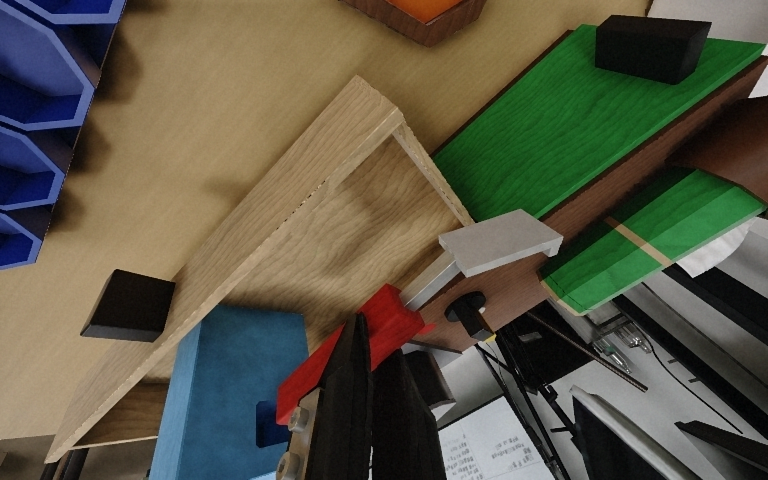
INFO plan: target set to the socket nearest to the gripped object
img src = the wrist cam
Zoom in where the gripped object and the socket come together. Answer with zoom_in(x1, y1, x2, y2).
zoom_in(210, 340, 350, 480)
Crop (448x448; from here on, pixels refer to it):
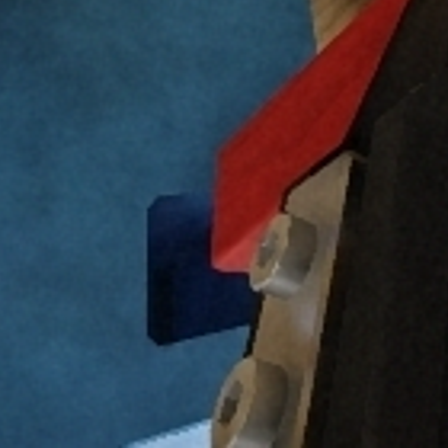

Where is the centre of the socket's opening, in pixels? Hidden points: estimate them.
x=210, y=258

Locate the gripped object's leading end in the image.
x=263, y=211

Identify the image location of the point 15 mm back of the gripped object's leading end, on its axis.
x=320, y=160

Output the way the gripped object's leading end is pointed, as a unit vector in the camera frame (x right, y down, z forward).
[-0.67, 0.69, 0.26]

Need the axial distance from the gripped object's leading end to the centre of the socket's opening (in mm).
23.8 mm

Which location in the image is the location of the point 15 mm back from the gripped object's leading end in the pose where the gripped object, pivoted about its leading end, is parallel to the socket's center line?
x=314, y=166

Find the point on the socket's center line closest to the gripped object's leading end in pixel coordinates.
x=282, y=194

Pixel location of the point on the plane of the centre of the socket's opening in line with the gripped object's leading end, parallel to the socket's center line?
x=190, y=275

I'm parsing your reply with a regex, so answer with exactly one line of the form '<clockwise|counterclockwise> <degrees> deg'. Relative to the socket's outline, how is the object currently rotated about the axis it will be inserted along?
clockwise 9 deg

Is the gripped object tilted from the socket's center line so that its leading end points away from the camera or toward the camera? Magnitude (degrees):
toward, 6°

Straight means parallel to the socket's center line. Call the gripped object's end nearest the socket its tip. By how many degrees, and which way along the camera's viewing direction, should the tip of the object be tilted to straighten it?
6° away from the camera

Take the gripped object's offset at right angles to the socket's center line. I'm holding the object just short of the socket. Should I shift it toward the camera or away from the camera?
I should shift it away from the camera.

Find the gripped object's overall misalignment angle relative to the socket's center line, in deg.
6°
